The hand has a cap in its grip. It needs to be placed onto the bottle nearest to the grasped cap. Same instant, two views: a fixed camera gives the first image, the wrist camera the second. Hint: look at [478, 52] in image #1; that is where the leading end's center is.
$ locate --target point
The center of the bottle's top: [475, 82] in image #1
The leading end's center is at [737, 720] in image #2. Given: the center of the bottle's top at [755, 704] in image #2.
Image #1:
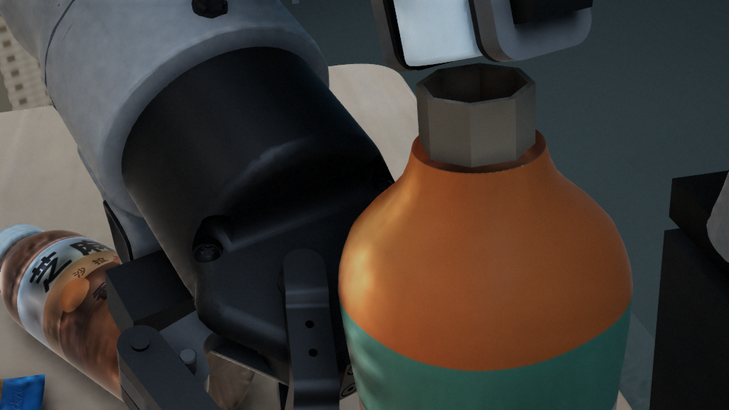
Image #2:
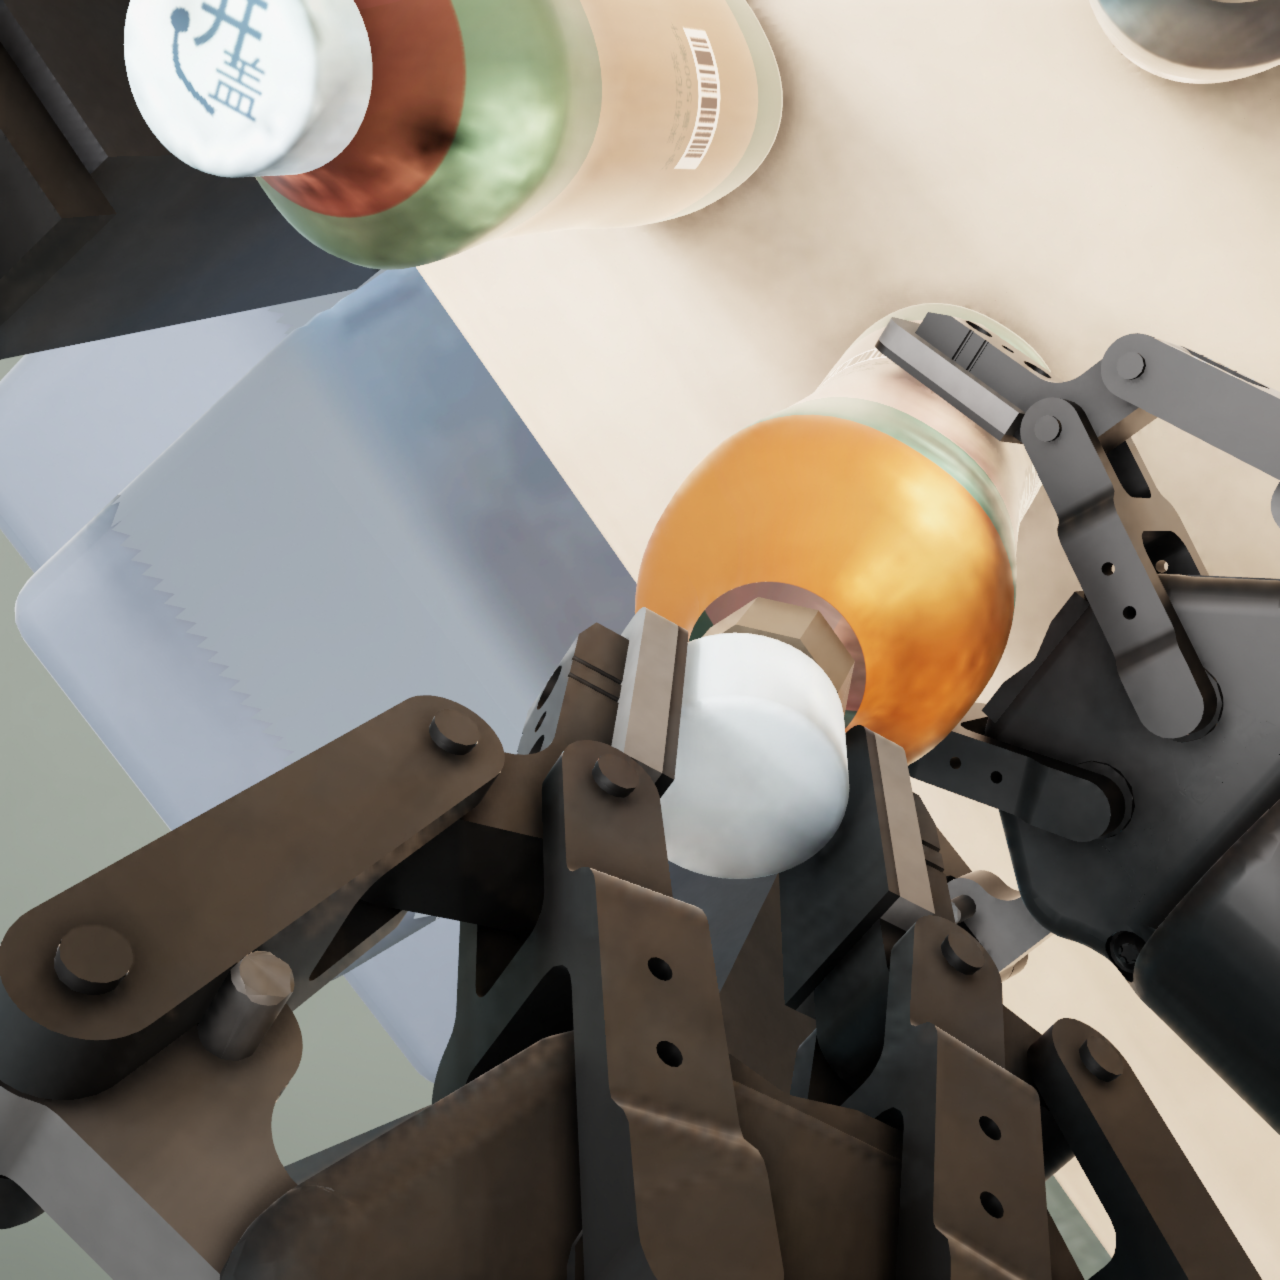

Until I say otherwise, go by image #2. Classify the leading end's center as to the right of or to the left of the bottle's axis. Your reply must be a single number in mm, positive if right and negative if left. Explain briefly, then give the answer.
Leading end at [737, 720], bottle at [755, 704]
Gap along the axis ≈ 6.7 mm
Pushed straight on, it lands at [749, 702]
Its miss has a component of 6.6 px left
Scale that way ≈ 6.81 px/mm
Offset = 6.6 / 6.81 = 1.0 mm
Answer: -1.0
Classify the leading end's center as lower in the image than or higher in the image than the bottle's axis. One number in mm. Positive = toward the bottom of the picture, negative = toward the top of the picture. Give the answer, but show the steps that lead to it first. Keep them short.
Leading end at [737, 720], bottle at [755, 704]
Gap along the axis ≈ 6.7 mm
Pushed straight on, it lands at [749, 702]
Its miss has a component of 0.6 px toward the top of the picture
Scale that way ≈ 6.42 px/mm
Offset = 0.6 / 6.42 = 0.1 mm
Answer: -0.1
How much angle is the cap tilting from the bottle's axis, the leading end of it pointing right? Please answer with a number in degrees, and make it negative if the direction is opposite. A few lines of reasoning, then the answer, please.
Leading end at [737, 720]
10 mm back along its center line: [735, 762]
If it were straight, that would be at [717, 748]
The difference has a component of 17.4 px right
At about 7.31 px/mm, that's 17.4 / 7.31 = 2.4 mm
Its back end leans asin(2.4 / 10) = 14° that way, so its leading end points left
Answer: -14
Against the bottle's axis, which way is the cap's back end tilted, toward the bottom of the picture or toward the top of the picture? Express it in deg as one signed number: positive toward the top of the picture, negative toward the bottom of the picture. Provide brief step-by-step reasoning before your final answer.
Leading end at [737, 720]
10 mm back along its center line: [735, 762]
If it were straight, that would be at [717, 748]
The difference has a component of 13.3 px toward the bottom of the picture
At about 6.82 px/mm, that's 13.3 / 6.82 = 2.0 mm
Its back end leans asin(2.0 / 10) = 12° that way, so its leading end points toward the top of the picture
Answer: -12
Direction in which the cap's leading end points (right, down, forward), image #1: [0.20, 0.96, 0.19]
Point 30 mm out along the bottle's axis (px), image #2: [696, 792]
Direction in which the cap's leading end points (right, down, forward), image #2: [0.08, -0.52, 0.85]
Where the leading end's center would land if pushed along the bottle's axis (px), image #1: [479, 83]
